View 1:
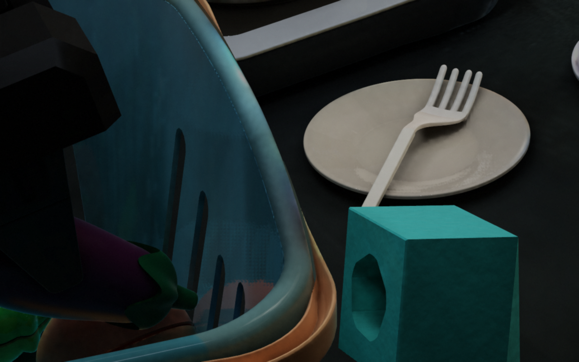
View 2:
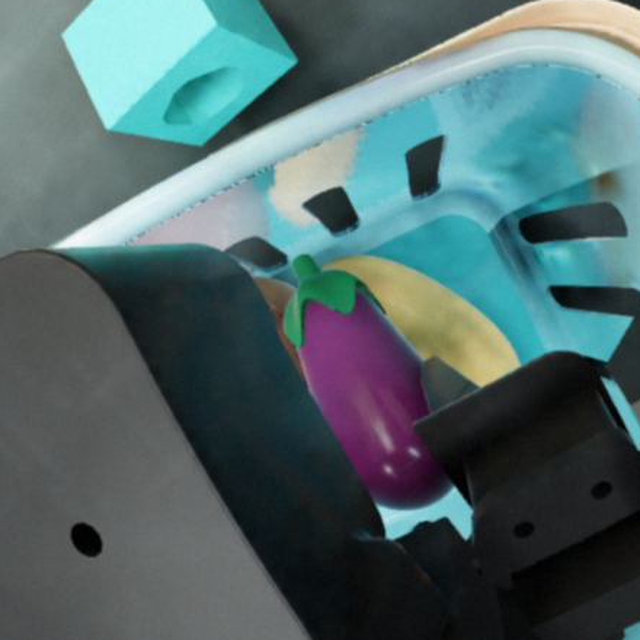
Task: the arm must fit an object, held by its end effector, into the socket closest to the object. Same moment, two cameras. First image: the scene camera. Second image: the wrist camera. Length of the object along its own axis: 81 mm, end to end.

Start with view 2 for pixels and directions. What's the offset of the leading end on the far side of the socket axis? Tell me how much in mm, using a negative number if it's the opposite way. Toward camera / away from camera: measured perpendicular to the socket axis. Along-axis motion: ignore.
0

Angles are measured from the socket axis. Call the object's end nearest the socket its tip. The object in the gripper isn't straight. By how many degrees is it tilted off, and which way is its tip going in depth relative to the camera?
17°, tip away from the camera
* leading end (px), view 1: [194, 301]
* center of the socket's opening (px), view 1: [367, 297]
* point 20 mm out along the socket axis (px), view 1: [313, 299]
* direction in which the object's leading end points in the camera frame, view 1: [0.85, 0.26, 0.46]
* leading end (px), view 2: [300, 258]
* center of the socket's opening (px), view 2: [204, 97]
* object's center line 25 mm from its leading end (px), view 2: [336, 327]
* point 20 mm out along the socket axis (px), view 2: [233, 145]
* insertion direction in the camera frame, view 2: [-0.54, -0.82, 0.20]
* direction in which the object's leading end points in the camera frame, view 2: [-0.47, -0.74, 0.48]
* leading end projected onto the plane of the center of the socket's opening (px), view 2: [203, 97]
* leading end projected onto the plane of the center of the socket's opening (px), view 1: [367, 295]

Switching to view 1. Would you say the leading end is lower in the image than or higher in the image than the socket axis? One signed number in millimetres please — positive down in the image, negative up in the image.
0
